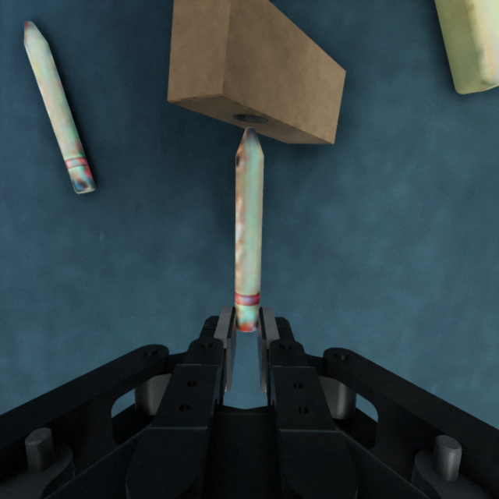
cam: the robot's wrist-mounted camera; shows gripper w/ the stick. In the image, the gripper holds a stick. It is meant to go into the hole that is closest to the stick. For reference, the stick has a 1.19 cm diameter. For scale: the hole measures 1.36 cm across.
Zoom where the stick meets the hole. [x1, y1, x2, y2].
[170, 70, 330, 230]
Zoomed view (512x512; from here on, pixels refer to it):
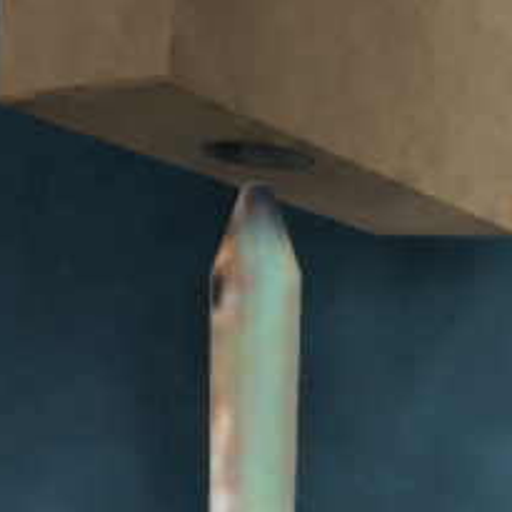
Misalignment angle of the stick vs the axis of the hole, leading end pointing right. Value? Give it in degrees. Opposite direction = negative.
-6
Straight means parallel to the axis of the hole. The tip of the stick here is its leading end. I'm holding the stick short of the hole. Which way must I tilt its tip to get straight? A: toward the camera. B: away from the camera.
B
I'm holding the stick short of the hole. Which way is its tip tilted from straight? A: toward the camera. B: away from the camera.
A
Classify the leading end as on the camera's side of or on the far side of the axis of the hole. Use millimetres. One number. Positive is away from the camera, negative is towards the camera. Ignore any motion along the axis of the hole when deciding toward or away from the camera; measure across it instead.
-3
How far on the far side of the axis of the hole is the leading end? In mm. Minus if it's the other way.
-3
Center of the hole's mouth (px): (258, 155)
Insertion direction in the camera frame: [0.12, -0.97, -0.19]
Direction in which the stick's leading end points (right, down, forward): [0.02, -0.97, -0.25]
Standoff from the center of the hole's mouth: 4 mm
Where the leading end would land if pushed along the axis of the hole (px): (260, 151)
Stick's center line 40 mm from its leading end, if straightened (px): (222, 488)
